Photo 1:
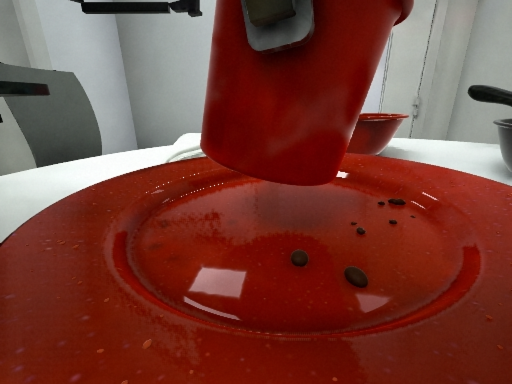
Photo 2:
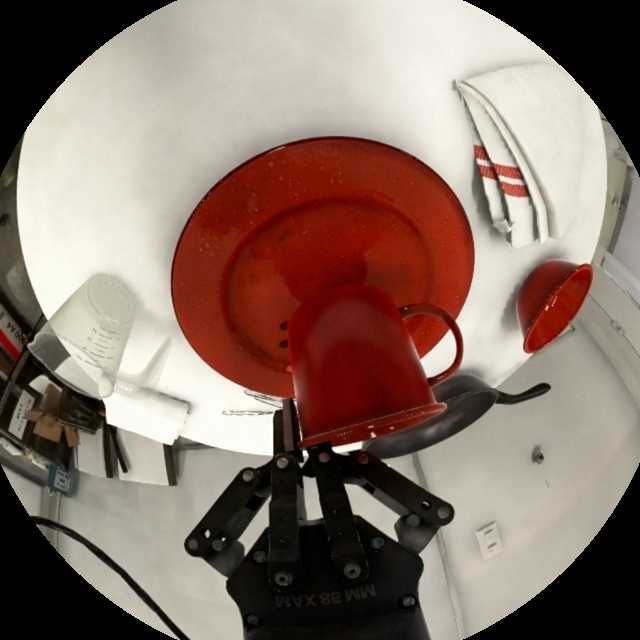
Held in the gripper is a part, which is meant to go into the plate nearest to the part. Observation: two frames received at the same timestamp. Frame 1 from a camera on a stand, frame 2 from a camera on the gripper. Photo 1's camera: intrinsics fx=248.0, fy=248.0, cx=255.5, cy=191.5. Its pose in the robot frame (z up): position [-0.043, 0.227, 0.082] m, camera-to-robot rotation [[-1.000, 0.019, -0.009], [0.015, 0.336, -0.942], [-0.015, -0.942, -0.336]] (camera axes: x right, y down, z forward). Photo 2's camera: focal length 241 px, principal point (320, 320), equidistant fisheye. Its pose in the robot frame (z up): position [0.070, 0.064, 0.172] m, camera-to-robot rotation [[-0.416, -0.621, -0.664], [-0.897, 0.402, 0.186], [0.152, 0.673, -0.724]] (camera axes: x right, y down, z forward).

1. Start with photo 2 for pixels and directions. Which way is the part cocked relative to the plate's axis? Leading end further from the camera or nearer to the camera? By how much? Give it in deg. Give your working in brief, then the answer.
If it were straight, the part would be seen about 45° from end-on
It's seen about 59° from end-on
Its rear end leans 59 - 45 = 14° further from the camera, so its leading end points nearer to the camera
Answer: nearer, 14°
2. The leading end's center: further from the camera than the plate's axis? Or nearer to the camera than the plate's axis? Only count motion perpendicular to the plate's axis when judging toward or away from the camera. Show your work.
Photo 2: leading end at (342, 321), plate at (337, 305)
Photo 1: leading end at (268, 159), plate at (269, 189)
Let g be the gap along the axis, d the offset away from photo 2's camera, and s the offset to the right in photo 2
s ≈ -0.4 mm
In photo 2 it looks 11.7 mm out along the axis: 0.66 g + 0.75 d = 11.7
In photo 1 it looks 17.8 mm out along the axis: 0.94 g - 0.03 d + 0.33 s = 17.8
Solving: g = 19.0 mm, d = -1.2 mm
Answer: nearer
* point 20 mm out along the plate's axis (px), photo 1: (269, 157)
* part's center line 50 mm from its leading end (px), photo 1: (290, 67)
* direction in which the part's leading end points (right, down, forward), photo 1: [-0.21, 0.90, 0.38]
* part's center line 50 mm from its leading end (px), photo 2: (360, 386)
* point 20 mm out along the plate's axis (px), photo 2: (343, 323)
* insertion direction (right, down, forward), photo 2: [-0.15, -0.67, 0.72]
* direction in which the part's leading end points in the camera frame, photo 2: [-0.19, -0.82, 0.55]
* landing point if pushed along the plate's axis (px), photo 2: (336, 304)
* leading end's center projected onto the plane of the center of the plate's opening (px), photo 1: (267, 190)
